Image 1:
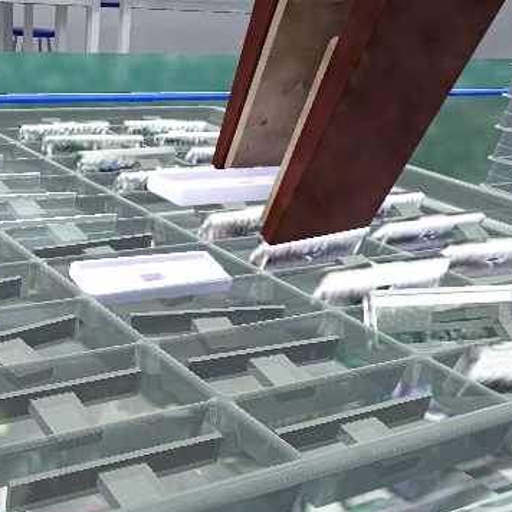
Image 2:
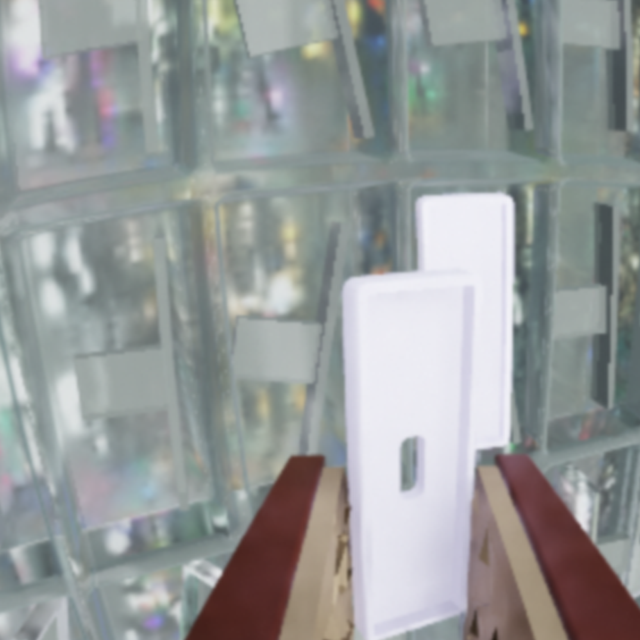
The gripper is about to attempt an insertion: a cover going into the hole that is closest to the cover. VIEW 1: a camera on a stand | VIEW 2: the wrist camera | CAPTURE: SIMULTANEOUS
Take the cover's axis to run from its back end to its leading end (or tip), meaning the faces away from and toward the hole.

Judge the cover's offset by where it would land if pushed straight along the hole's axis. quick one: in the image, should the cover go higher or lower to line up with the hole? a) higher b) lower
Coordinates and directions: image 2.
a
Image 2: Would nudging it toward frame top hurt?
No
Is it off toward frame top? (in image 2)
No
